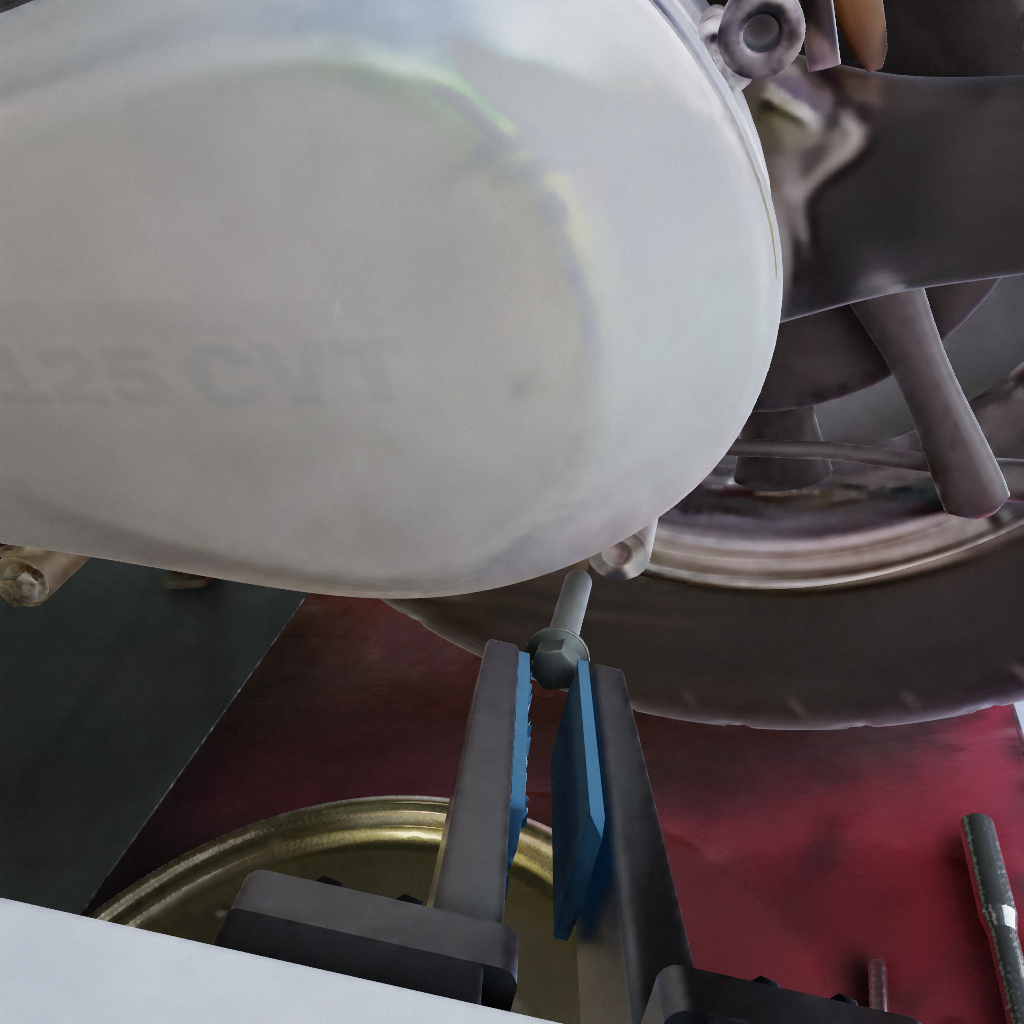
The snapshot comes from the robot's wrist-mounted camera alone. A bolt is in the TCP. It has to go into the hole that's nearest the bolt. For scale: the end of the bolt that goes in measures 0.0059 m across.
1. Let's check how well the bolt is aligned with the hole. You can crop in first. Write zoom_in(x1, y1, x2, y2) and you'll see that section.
zoom_in(460, 500, 670, 710)
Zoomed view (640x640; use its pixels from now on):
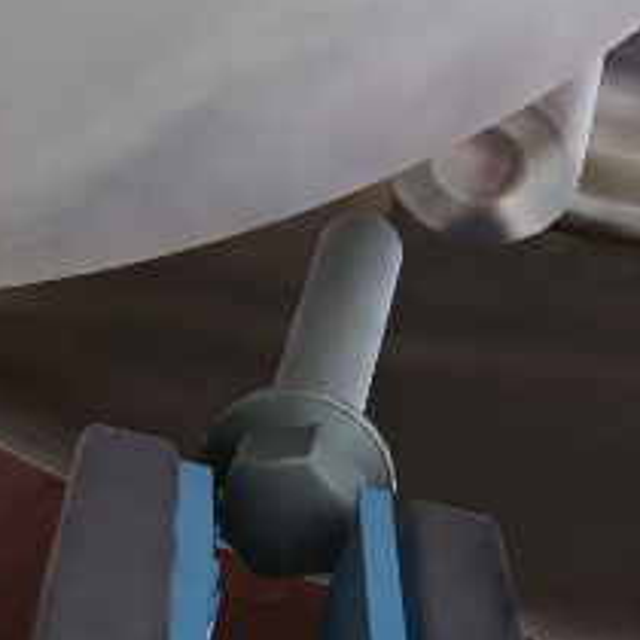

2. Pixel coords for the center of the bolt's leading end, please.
(361, 245)

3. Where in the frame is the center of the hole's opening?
(480, 165)

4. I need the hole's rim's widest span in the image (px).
85 px

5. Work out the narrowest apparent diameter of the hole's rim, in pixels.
71 px

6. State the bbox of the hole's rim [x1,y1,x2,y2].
[437, 129, 522, 201]

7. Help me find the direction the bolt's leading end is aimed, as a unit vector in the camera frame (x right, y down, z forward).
[0.18, -0.35, 0.92]

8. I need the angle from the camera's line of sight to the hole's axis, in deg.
33 deg

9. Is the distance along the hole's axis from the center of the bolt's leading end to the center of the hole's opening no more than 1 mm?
No

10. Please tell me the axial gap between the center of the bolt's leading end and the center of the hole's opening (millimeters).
16.9 mm

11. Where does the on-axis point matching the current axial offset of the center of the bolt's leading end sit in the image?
(452, 290)

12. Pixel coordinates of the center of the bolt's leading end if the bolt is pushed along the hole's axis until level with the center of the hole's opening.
(394, 122)

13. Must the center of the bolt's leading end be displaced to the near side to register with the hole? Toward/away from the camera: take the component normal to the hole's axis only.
No

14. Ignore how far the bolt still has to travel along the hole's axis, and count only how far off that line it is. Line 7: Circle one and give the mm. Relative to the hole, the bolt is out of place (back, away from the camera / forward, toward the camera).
Forward, toward the camera, 1.9 mm

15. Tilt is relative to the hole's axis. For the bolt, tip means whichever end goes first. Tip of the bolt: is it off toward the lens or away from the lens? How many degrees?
Away from the lens, 9°

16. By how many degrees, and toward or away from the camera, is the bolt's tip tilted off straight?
9 degrees, away from the camera.

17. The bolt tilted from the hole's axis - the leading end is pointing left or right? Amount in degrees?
0 deg
